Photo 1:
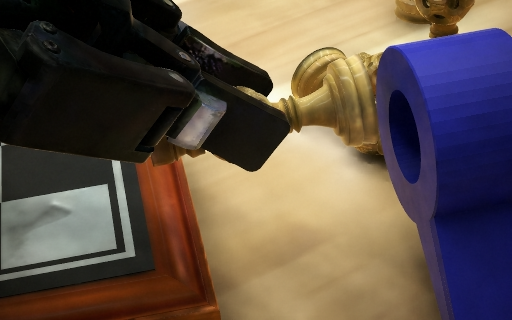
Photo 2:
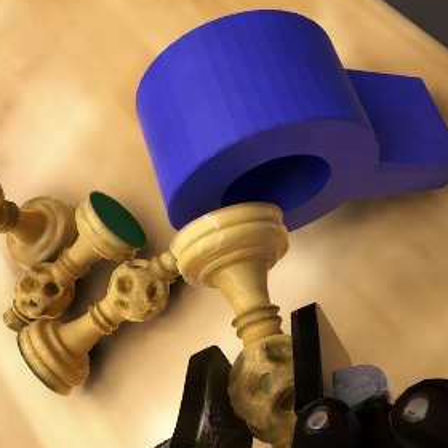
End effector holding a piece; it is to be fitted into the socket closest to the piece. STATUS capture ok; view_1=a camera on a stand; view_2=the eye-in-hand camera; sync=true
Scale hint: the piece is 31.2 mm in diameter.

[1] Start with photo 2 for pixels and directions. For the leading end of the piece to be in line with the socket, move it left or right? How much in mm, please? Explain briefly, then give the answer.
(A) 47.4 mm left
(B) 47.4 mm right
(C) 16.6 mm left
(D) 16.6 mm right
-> Leading end at [226, 231], socket at [276, 189]
Gap along the axis ≈ 8.8 mm
Pushed straight in, it lands at [217, 203]
Its miss has a component of 60.5 px left
Scale that way ≈ 3.65 px/mm
Offset = 60.5 / 3.65 = 16.6 mm
=> D
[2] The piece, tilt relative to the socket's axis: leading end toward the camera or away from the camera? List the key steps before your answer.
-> If it were straight, the piece would be seen about 64° from end-on
It's seen about 68° from end-on
Its back end leans 68 - 64 = 4° away from the camera, so its leading end points toward the camera
=> Toward
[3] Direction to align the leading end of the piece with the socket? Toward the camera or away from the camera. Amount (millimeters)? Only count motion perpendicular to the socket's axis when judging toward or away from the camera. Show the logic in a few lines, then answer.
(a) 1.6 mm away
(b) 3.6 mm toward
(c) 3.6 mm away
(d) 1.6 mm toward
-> Photo 2: leading end at [226, 231], socket at [276, 189]
Photo 1: leading end at [364, 99], socket at [404, 136]
Let g be the gap along the axis, d the offset away from photo 2's camera, and s the offset to the right in photo 2
s ≈ -16.6 mm
In photo 2 it looks 5.7 mm out along the axis: 0.88 g + 0.47 d + 0.02 s = 5.7
In photo 1 it looks -15.1 mm across the axis (down is positive): 0.64 d + 0.77 s = -15.1
Solving: g = 8.8 mm, d = -3.6 mm
=> c
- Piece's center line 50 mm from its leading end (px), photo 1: [221, 131]
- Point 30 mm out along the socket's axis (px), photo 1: [317, 153]
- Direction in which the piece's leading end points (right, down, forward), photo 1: [0.97, -0.22, 0.09]
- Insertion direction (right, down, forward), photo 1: [0.97, -0.18, 0.15]
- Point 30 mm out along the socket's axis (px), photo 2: [313, 284]
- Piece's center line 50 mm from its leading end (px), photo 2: [288, 412]
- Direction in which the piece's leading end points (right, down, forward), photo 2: [-0.32, -0.88, 0.35]
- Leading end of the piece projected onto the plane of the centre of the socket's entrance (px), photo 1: [389, 94]
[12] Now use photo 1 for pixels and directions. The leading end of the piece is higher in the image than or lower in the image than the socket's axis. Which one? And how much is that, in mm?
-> Higher, 15.0 mm
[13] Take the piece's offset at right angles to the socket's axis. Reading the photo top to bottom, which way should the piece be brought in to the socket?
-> Toward the bottom
